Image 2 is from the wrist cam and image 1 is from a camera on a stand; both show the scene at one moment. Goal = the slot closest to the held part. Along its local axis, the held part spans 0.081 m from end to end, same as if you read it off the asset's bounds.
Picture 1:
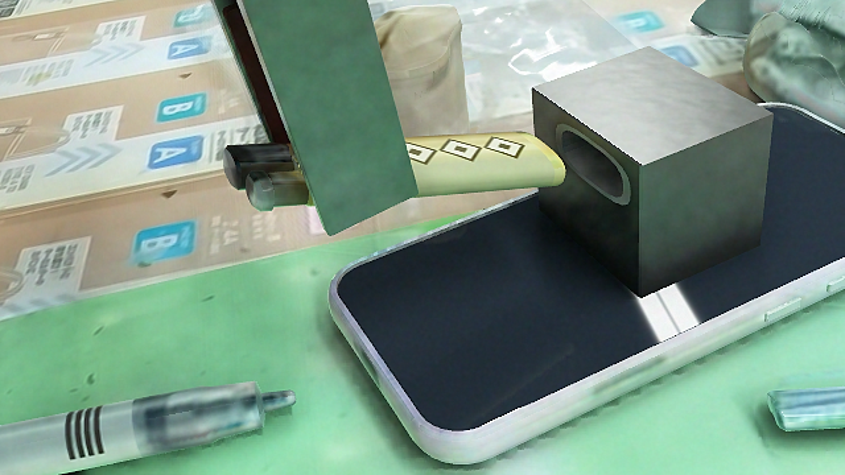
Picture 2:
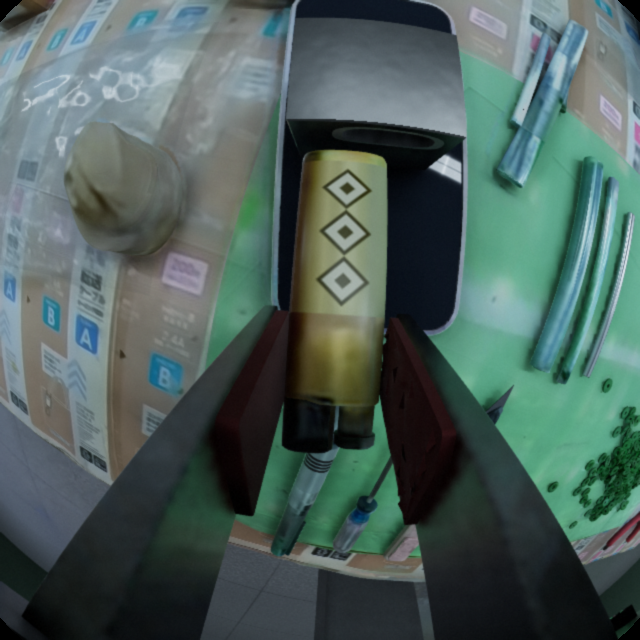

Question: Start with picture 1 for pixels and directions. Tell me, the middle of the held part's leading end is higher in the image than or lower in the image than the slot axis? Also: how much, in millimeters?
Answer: 6 mm higher
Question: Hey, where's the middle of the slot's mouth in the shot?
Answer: (591, 163)
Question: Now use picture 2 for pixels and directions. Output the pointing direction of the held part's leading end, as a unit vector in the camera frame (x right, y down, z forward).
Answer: [0.06, -1.00, 0.05]
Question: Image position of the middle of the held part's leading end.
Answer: (345, 157)
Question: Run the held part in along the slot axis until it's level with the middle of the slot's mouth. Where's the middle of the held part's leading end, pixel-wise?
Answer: (345, 136)
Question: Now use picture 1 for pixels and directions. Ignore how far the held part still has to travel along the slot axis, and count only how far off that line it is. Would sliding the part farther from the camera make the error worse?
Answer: Yes
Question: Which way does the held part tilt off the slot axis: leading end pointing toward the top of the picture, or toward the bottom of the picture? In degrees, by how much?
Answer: 14.0° down
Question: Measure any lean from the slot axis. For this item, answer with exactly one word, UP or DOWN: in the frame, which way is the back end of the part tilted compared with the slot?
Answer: UP
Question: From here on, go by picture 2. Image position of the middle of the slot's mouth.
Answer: (388, 138)
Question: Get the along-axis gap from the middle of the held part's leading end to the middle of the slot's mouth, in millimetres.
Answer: 7
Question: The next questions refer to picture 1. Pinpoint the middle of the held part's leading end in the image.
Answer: (542, 157)
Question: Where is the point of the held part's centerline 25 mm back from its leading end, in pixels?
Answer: (458, 163)
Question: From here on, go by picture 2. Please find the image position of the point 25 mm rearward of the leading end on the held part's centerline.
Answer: (341, 235)
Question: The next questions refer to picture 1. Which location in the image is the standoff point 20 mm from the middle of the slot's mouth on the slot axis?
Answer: (522, 189)
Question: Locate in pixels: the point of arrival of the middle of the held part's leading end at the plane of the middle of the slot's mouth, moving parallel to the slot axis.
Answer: (564, 148)
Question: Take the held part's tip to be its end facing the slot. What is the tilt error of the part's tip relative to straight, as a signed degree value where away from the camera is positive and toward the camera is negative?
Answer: +10.0°
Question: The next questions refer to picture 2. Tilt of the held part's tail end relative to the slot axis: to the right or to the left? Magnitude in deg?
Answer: 1.1° right
